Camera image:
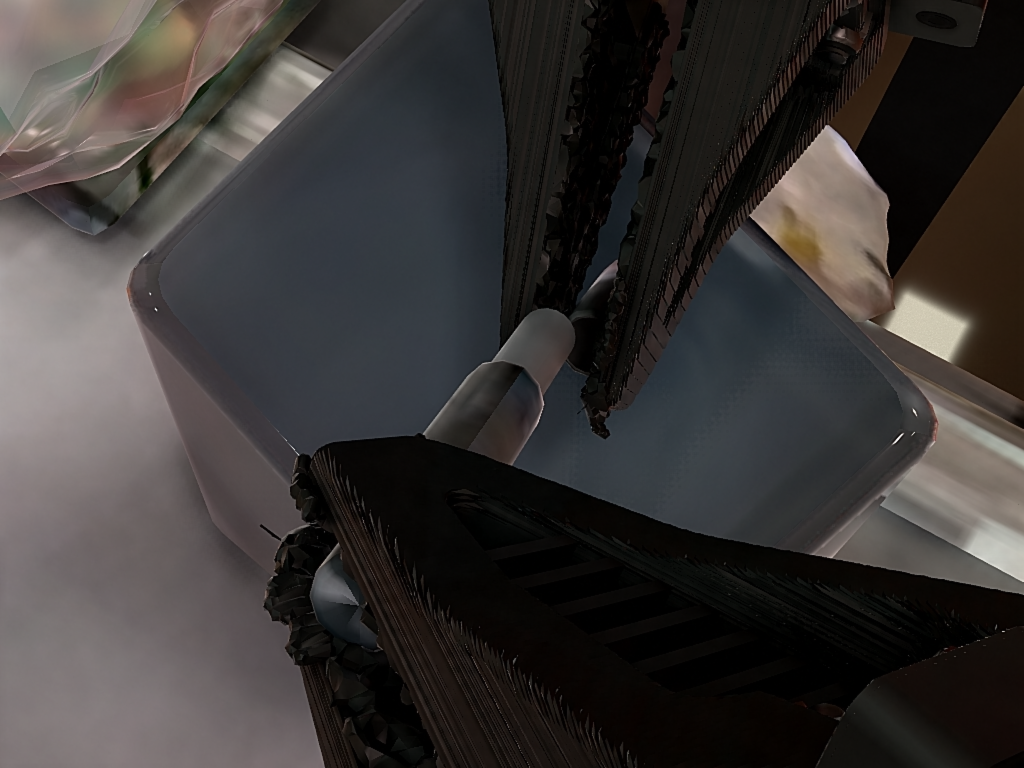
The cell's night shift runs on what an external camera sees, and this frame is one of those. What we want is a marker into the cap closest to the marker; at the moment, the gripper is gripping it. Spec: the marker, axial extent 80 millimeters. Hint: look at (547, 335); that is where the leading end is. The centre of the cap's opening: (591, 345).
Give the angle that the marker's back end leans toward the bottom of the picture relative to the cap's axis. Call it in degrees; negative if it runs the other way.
-2

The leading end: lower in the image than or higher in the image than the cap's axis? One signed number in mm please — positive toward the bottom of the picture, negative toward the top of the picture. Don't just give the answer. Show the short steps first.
Leading end at (547, 335), cap at (591, 345)
Gap along the axis ≈ 17.7 mm
Pushed straight in, it lands at (581, 293)
Its miss has a component of 51.1 px toward the top of the picture
Scale that way ≈ 6.3 px/mm
Offset = 51.1 / 6.3 = 8.1 mm
Answer: -8.1

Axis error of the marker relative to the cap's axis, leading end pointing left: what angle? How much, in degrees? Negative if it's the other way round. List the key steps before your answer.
Leading end at (547, 335)
50 mm back along its center line: (446, 480)
If it were straight, that would be at (420, 492)
The difference has a component of 26.4 px right
At about 8.49 px/mm, that's 26.4 / 8.49 = 3.1 mm
Its back end leans asin(3.1 / 50) = 4° that way, so its leading end points left
Answer: 4

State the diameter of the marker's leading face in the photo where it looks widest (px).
57

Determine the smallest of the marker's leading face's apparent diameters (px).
52

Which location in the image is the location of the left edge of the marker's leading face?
(519, 332)

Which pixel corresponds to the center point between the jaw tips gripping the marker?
(340, 494)

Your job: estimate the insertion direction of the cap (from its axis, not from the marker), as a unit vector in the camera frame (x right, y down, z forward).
[0.30, -0.38, 0.87]

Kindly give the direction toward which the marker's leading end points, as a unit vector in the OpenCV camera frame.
[0.24, -0.35, 0.91]

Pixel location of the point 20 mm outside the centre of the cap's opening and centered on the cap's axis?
(553, 397)
